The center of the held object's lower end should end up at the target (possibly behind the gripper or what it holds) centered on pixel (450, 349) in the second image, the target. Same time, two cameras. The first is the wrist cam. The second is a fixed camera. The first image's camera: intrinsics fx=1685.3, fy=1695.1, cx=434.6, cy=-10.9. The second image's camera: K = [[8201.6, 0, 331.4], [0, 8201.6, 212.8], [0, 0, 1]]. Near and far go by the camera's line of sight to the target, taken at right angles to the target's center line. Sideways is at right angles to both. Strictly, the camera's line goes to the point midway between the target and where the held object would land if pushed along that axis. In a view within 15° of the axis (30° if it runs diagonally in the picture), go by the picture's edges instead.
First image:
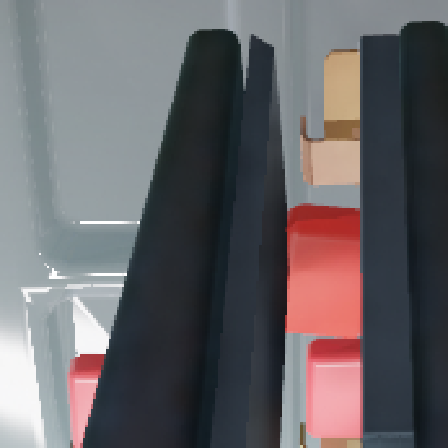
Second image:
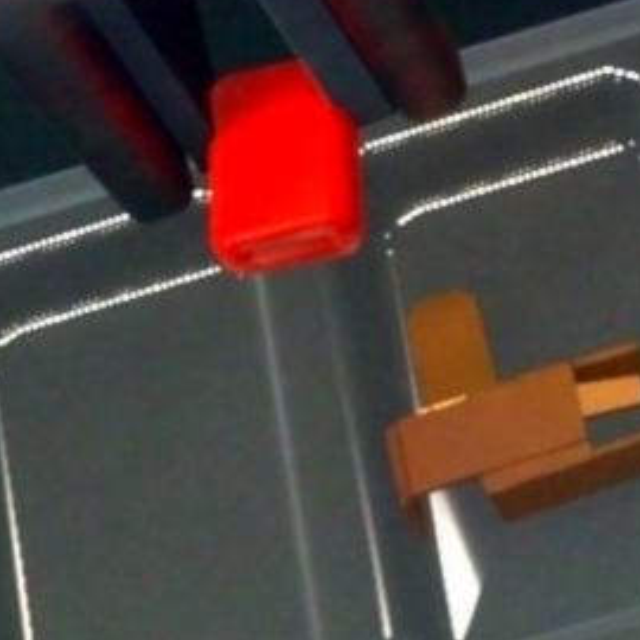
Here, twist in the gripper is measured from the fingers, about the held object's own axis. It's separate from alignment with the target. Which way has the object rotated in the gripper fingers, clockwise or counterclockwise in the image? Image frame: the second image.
Clockwise

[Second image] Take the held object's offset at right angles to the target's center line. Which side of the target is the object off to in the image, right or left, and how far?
Left, 2.5 mm

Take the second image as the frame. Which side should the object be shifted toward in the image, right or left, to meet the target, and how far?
Right, 2.5 mm

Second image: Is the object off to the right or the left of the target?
It's off to the left.

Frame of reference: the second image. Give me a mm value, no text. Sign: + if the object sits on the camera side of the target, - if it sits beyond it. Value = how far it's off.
0.9

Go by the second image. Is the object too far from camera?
No
